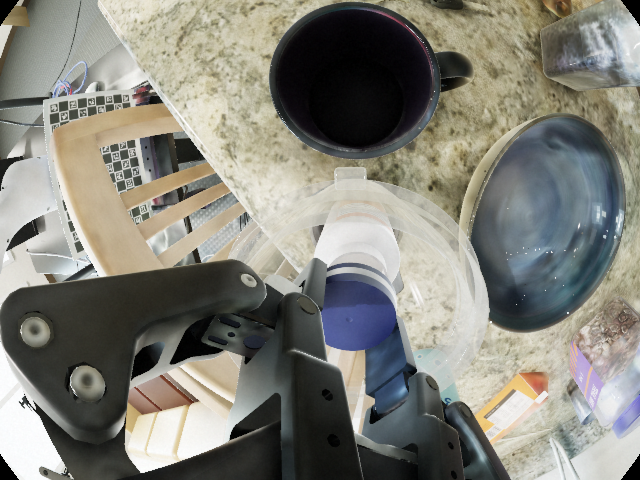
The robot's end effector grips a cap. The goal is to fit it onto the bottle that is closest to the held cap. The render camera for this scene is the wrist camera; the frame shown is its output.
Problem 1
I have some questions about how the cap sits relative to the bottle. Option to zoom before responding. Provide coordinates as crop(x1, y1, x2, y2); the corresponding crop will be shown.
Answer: crop(280, 230, 430, 380)
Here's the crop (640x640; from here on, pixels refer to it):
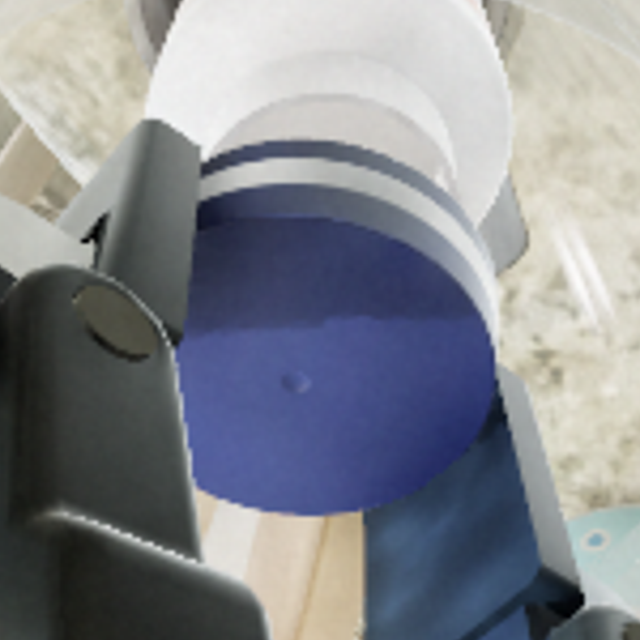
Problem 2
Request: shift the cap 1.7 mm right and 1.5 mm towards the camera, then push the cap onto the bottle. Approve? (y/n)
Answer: No. Swing the cap's tail end 2.4° right and 2.3° towards the camera, pivoting on its leading end. Then make that move, and push it straight on.
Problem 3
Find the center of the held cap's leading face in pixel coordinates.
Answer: (307, 301)
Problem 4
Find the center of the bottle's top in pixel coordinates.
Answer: (326, 215)
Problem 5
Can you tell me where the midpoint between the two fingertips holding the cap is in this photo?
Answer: (291, 316)
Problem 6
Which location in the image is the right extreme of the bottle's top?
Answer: (461, 219)
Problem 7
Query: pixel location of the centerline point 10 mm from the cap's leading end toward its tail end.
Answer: (298, 361)
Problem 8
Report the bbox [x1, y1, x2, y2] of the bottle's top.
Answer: [193, 92, 460, 324]
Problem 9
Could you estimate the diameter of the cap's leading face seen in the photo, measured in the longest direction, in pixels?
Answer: 375 px
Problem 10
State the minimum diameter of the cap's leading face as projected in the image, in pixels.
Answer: 300 px
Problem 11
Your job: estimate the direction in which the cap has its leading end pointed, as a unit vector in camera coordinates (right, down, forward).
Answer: [0.18, -0.40, 0.90]
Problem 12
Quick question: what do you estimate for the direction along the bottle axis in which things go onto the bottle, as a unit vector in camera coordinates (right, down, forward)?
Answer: [0.14, -0.36, 0.92]
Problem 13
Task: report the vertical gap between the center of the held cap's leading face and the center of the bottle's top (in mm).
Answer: 16.1 mm
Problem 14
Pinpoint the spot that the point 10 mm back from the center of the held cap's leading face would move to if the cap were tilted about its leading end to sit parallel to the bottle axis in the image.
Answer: (303, 358)
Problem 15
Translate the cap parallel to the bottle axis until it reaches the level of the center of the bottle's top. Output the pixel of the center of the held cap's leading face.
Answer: (311, 225)
